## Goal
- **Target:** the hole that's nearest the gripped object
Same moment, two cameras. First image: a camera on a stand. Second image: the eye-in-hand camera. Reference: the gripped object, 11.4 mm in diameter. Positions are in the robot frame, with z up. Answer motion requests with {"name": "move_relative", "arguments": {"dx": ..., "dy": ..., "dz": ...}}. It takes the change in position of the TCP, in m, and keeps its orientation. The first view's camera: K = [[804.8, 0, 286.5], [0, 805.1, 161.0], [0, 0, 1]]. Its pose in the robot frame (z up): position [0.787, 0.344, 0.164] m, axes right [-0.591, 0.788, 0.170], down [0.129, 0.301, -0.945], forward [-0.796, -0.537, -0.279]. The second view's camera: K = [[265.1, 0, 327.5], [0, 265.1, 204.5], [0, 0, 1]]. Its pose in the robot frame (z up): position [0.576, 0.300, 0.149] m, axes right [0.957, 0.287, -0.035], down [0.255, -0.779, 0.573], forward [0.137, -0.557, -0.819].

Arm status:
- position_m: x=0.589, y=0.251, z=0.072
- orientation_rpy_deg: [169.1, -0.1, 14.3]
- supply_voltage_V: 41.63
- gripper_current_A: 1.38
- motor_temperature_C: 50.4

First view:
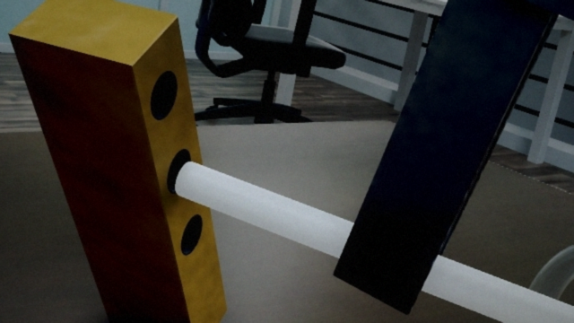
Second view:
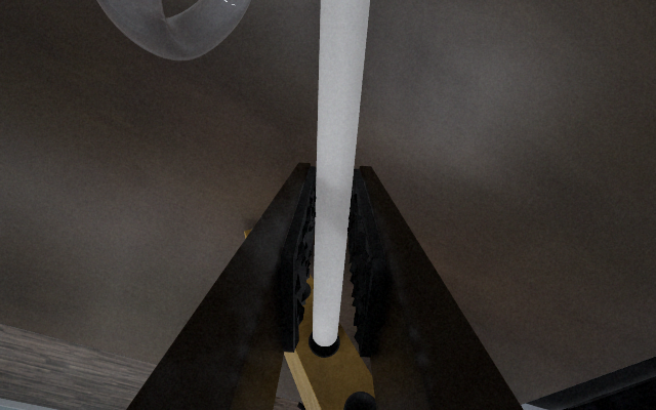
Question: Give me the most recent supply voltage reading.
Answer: 41.63 V
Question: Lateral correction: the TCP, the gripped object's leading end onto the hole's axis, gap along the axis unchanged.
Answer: {"name": "move_relative", "arguments": {"dx": 0.000, "dy": 0.000, "dz": 0.002}}
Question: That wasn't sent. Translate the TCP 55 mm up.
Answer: {"name": "move_relative", "arguments": {"dx": 0.000, "dy": 0.000, "dz": 0.055}}
